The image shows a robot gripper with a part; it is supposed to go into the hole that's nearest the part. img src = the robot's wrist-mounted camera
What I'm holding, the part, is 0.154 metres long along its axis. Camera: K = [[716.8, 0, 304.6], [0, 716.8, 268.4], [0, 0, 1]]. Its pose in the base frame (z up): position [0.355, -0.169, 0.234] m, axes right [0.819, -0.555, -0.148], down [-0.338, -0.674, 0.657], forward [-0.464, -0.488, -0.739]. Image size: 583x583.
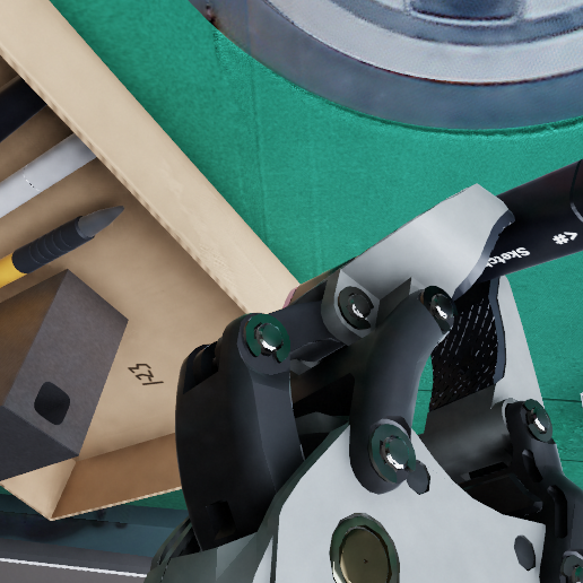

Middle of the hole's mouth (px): (52, 403)
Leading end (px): (299, 309)
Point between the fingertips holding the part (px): (445, 242)
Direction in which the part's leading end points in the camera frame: [-0.52, 0.24, 0.82]
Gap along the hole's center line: 125 mm
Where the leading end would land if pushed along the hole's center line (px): (54, 403)
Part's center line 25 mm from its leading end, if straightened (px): (362, 285)
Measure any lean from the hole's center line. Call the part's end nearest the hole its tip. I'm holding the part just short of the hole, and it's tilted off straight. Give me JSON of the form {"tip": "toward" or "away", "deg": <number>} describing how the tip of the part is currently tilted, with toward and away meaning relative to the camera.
{"tip": "away", "deg": 27.3}
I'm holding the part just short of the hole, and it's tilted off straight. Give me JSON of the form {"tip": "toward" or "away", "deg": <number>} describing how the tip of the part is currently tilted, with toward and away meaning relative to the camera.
{"tip": "away", "deg": 27.3}
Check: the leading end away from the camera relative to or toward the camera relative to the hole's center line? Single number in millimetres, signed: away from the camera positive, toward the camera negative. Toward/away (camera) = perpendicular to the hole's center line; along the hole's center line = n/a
+1
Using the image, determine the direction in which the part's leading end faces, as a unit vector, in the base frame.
[-0.89, -0.27, -0.37]
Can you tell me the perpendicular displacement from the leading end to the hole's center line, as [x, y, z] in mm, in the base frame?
[0.0, 0.7, 0.4]
